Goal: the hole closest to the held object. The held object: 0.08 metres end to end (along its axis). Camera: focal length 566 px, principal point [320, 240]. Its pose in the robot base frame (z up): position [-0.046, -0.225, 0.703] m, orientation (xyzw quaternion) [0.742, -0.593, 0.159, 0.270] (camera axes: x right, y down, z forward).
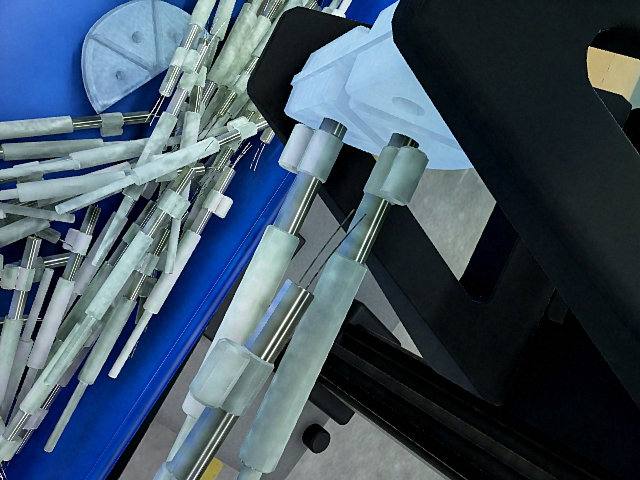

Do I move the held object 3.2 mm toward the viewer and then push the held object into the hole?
Not yet. Swing the held object's rear end 7.3 degrees to the right, pivoting on its leading end. Then make that move, and guide it straight in.
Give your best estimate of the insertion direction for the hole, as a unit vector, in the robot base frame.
[0.97, -0.24, 0.00]
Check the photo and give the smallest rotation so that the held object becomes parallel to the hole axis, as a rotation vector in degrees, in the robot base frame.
[1, 4, 6]
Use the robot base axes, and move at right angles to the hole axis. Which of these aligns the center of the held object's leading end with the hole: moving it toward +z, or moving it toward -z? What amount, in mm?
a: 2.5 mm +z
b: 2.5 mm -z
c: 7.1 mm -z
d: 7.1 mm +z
a
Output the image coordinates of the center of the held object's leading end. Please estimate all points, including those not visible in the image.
[359, 211]
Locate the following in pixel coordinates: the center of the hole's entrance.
[409, 103]
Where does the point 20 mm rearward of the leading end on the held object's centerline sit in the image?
[256, 374]
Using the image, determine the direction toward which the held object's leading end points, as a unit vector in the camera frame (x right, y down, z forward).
[0.54, -0.84, 0.07]
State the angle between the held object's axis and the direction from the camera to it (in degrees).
81.3 degrees
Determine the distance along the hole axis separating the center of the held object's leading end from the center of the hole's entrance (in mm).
11.5 mm
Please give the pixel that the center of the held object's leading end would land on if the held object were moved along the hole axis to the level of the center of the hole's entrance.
[405, 113]
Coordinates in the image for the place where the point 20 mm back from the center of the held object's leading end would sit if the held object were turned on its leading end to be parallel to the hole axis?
[278, 385]
